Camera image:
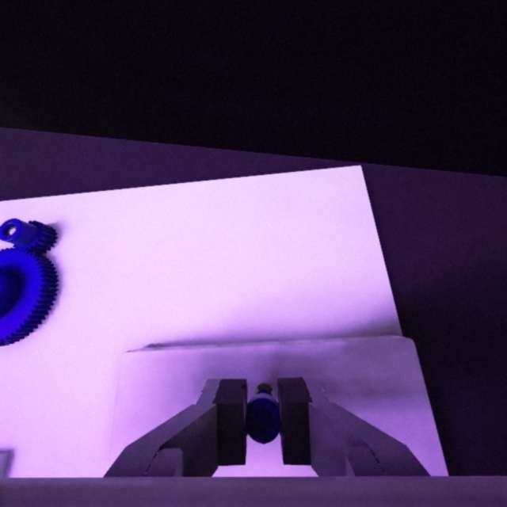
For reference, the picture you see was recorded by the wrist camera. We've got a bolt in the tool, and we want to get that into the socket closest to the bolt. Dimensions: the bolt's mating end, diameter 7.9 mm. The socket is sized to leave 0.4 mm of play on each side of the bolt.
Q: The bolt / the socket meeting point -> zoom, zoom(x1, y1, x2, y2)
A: zoom(210, 370, 310, 470)
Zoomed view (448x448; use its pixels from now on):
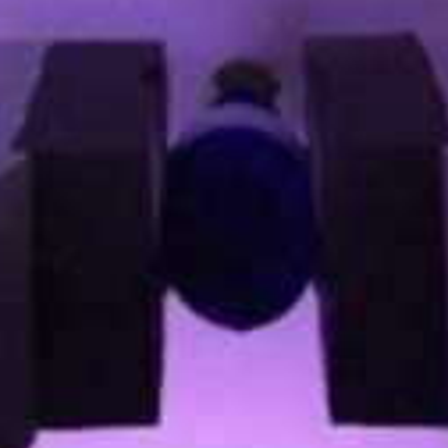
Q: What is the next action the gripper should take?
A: Swing the bolt's rear end 6° away from the camera, pivoting on its leading end. Then slide it straight in.
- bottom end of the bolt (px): [244, 131]
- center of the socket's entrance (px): [244, 106]
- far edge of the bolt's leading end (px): [239, 179]
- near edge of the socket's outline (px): [248, 59]
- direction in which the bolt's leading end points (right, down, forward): [0.07, 0.39, 0.92]
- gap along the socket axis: 6.3 mm
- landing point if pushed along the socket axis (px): [246, 109]
